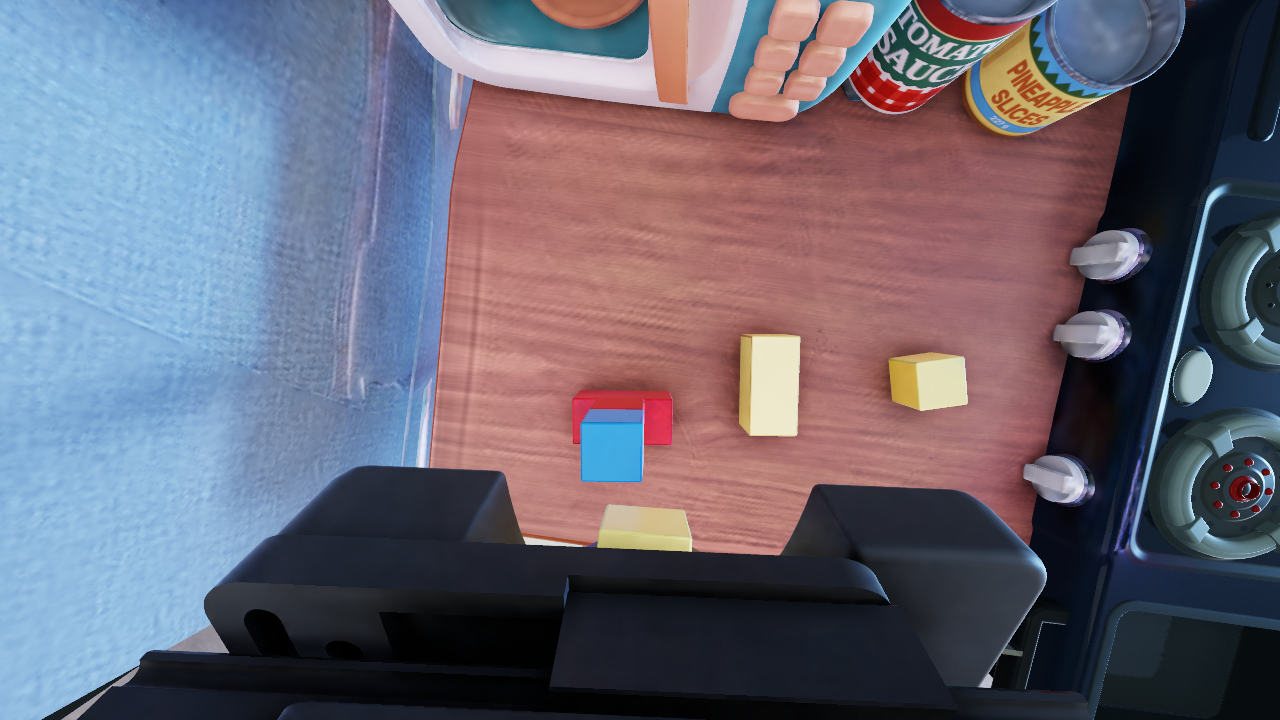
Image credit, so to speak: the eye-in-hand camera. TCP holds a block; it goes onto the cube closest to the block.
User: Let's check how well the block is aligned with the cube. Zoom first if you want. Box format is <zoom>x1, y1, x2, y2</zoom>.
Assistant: <zoom>520, 390, 750, 620</zoom>
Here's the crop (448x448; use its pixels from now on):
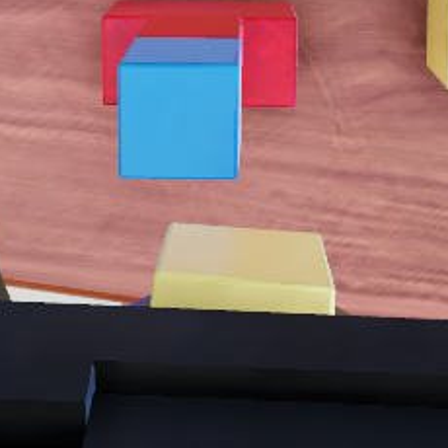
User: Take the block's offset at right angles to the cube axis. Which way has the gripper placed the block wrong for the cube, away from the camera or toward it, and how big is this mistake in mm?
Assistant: Away from the camera, 22.6 mm.
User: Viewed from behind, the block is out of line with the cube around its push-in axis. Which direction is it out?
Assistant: Clockwise
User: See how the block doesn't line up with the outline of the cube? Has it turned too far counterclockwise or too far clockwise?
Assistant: clockwise
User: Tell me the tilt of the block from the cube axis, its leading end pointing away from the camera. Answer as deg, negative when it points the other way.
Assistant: 9
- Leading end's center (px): [238, 300]
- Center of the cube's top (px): [177, 122]
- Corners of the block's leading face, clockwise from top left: [167, 221], [321, 232], [311, 381], [156, 369]
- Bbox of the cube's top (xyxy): [116, 62, 240, 182]
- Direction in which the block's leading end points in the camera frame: [0.01, 0.06, 1.00]
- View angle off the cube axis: 19°
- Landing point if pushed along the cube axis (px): [239, 221]
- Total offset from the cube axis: 28.5 mm
